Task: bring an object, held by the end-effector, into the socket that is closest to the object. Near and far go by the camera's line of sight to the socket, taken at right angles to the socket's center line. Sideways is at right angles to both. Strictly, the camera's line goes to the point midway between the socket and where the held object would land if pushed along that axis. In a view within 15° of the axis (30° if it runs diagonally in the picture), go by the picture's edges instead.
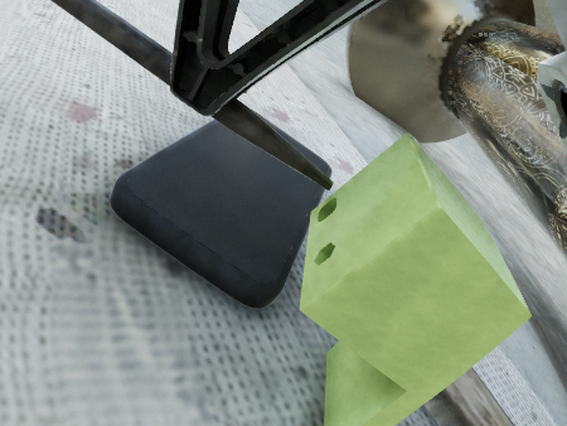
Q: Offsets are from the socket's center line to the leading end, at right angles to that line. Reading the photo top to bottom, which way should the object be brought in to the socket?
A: Toward the bottom

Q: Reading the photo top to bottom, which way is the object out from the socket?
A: Toward the top

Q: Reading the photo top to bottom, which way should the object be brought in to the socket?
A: Toward the bottom

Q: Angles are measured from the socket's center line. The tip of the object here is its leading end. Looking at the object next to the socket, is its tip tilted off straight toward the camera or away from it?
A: Its tip is tilted off toward the camera.

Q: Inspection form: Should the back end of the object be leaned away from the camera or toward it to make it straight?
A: The back end should be leaned 12° toward the camera.

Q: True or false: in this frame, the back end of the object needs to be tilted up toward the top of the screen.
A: True
